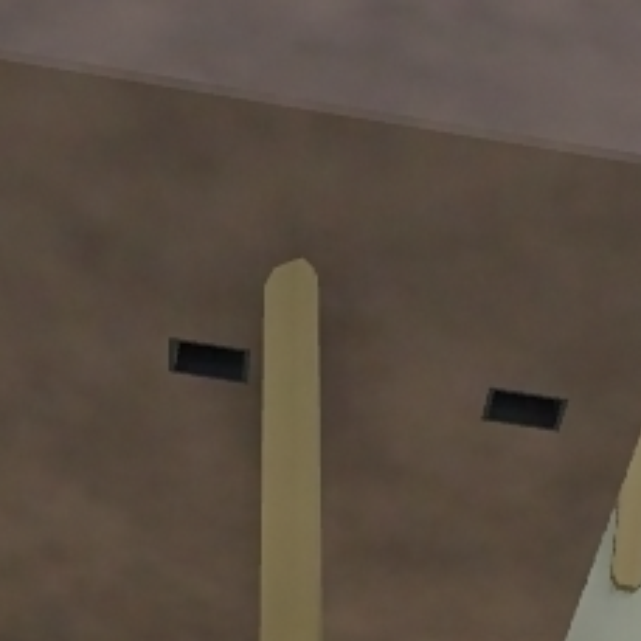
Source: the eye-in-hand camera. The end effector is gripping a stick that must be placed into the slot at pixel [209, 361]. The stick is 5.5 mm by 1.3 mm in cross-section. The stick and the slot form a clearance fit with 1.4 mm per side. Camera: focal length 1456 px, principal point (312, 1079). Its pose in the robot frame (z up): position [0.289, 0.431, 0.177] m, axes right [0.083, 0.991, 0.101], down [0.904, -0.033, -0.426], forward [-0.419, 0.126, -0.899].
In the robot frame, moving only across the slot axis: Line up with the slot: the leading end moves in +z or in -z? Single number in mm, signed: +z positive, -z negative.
-19.4
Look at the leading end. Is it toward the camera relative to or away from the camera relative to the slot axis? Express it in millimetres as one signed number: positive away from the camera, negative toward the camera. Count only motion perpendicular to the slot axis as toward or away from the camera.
-20.2
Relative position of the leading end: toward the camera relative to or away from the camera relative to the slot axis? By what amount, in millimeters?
toward, 20.2 mm
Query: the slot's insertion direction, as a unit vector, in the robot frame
[-0.98, 0.18, 0.00]
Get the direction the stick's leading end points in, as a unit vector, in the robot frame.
[-1.00, 0.08, 0.01]
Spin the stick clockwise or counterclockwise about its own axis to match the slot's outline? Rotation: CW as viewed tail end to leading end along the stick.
clockwise
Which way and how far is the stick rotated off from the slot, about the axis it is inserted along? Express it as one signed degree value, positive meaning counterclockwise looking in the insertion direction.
+27.4°
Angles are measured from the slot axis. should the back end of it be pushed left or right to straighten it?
left
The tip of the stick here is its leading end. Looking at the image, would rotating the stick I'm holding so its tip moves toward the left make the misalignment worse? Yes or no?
Yes
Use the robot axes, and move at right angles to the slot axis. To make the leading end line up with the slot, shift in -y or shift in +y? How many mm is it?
-y, 8.8 mm
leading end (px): (291, 267)
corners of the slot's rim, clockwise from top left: (174, 340), (244, 351), (242, 380), (174, 370)
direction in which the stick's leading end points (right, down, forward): [-0.01, -0.91, 0.42]
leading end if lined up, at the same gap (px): (199, 410)
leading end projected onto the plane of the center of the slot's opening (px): (299, 216)
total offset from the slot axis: 21.4 mm
